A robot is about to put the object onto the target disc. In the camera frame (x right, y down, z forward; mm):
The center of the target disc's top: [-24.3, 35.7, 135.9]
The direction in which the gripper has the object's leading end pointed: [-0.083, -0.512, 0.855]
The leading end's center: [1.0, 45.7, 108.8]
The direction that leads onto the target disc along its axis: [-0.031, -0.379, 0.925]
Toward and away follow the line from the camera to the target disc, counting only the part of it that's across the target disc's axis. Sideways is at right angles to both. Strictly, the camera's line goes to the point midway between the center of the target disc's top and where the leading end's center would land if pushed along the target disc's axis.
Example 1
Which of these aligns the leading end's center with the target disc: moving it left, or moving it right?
left
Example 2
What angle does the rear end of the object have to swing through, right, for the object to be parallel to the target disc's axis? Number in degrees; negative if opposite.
-4
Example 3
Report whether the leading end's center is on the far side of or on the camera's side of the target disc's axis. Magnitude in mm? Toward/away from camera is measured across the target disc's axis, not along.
3.6 mm to the camera's side
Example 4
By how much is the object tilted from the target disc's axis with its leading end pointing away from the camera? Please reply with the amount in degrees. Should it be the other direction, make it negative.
-8
